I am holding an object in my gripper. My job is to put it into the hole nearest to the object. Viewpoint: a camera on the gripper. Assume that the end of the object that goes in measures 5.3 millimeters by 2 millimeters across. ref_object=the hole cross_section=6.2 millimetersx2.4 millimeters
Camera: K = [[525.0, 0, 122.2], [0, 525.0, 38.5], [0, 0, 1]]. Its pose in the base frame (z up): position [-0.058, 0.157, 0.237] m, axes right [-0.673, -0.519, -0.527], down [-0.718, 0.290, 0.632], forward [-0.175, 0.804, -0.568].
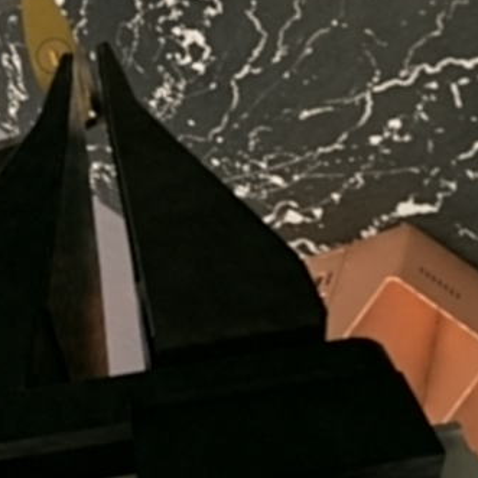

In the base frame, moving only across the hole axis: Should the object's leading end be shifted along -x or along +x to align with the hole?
+x
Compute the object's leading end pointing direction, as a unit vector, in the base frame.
[-0.29, 0.84, -0.46]
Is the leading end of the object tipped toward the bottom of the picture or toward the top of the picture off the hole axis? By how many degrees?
4.3° down
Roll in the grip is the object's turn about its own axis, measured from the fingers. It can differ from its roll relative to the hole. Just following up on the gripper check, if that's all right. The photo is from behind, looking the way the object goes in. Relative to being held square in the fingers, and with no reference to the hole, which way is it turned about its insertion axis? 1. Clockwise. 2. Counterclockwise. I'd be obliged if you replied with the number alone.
2
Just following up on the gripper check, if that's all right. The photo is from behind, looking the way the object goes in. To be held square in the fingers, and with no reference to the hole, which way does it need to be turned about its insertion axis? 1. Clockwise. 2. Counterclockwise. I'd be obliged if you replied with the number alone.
1
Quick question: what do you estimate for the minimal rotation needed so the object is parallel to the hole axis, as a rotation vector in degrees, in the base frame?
[-1, -3, -4]
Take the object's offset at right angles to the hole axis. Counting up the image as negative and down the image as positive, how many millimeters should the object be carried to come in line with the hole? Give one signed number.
-12.4 mm
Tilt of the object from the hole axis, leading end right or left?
Right
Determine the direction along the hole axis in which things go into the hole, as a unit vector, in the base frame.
[-0.20, 0.85, -0.49]
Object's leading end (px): (98, 94)
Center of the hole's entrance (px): (54, 56)
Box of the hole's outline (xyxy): [48, 45, 60, 66]
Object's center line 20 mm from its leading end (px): (94, 90)
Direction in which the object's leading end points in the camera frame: [0.01, 0.16, 0.99]
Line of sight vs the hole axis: 5.6°
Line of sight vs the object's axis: 4.3°
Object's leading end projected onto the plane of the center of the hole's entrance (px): (98, 93)
